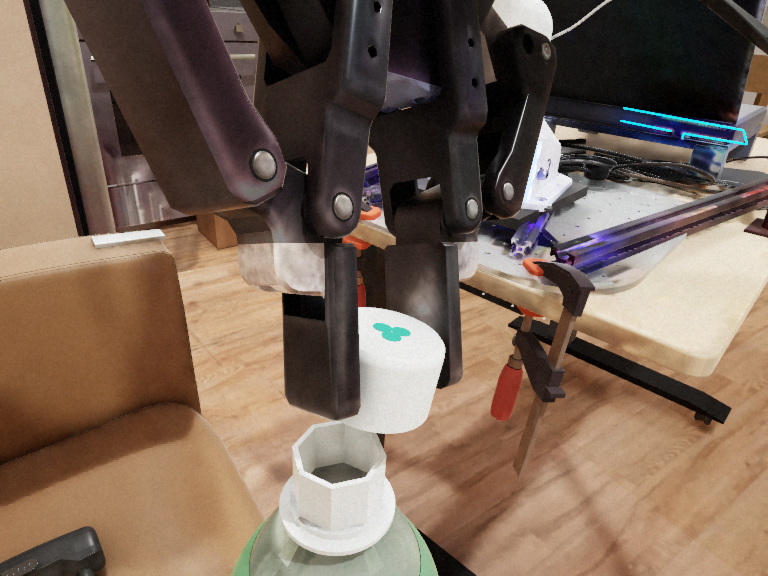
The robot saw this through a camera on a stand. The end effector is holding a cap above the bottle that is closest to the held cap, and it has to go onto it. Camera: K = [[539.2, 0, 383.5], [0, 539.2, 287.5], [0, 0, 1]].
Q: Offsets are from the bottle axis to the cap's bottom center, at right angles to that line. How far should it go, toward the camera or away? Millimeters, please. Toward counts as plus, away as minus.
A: +4.4 mm

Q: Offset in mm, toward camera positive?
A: -4.4 mm

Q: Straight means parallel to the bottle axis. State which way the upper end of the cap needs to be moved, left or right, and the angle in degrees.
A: Left, 10 degrees

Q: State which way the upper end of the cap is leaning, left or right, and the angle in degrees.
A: Right, 10 degrees

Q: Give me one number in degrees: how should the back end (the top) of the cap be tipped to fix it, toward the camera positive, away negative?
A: +8°

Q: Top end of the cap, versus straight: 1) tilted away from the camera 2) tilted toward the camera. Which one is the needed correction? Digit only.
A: 2

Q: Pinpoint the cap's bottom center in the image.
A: [371, 397]

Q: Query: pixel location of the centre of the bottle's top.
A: [339, 450]

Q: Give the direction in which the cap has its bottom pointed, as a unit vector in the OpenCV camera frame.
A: [-0.21, 0.92, 0.34]

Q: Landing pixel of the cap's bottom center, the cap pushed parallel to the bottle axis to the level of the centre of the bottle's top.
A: [369, 439]

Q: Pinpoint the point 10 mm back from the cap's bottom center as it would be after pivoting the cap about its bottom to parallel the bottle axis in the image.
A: [373, 365]

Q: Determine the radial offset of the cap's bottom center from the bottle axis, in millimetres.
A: 9.1 mm
